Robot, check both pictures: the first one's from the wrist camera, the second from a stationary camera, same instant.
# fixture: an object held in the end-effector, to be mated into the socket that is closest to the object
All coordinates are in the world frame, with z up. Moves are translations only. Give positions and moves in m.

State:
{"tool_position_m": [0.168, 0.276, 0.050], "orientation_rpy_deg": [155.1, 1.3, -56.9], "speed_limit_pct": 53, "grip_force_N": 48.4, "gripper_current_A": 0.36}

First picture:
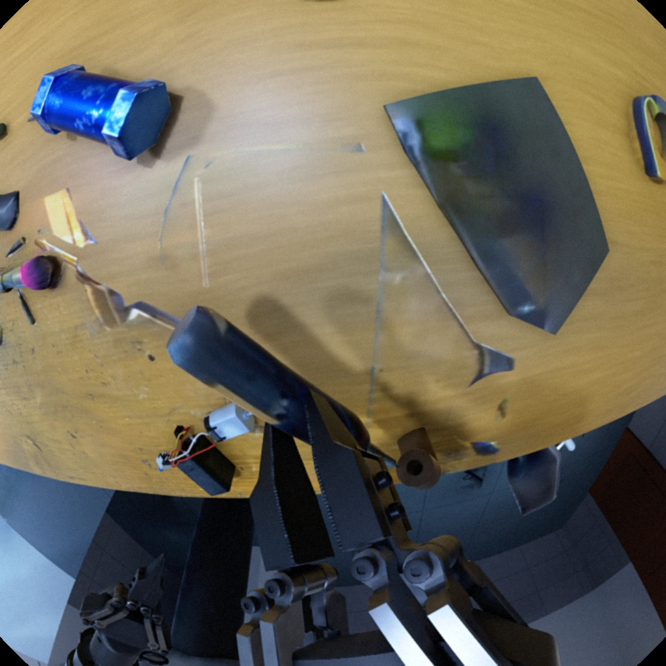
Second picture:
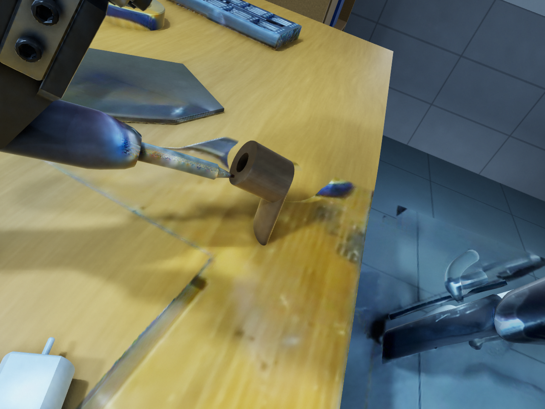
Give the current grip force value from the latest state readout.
48.4 N

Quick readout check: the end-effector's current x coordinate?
0.168 m
